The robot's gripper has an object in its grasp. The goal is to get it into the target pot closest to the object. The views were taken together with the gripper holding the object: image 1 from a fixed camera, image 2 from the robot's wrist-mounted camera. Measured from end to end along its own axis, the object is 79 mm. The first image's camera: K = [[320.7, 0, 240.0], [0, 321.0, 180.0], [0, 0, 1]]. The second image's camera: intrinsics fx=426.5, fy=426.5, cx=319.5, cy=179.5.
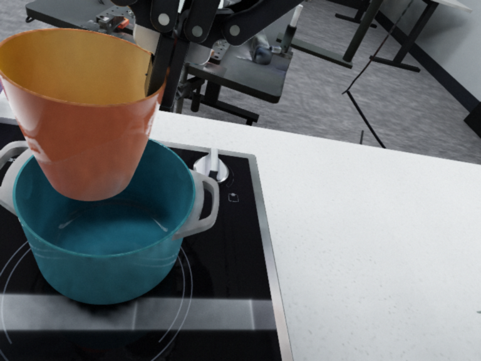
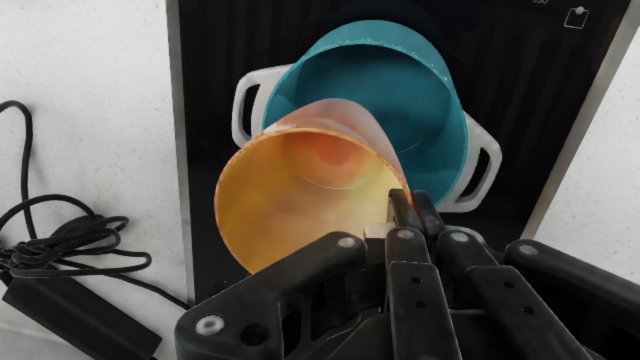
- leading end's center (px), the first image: [91, 174]
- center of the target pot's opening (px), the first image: [112, 183]
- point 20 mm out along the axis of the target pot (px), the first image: [112, 161]
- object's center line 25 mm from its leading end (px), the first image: [90, 144]
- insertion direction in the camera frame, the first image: [-0.26, 0.68, 0.68]
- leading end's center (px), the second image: [336, 141]
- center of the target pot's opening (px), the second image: [360, 146]
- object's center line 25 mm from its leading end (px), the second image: [330, 162]
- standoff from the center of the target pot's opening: 4 mm
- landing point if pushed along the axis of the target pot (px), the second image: [337, 138]
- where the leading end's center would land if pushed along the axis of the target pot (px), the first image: [92, 178]

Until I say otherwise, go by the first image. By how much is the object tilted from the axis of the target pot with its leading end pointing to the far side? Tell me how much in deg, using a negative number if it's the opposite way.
-2

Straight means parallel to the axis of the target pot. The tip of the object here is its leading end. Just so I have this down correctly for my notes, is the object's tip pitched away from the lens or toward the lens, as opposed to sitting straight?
Toward

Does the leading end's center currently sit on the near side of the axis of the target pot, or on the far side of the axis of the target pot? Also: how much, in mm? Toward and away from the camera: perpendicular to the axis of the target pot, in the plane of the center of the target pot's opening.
far side, 5 mm

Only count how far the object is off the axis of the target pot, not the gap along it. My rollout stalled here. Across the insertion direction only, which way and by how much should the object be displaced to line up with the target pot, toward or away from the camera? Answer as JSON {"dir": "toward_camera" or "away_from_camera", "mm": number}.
{"dir": "toward_camera", "mm": 5}

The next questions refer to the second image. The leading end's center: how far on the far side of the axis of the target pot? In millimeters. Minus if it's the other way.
-1
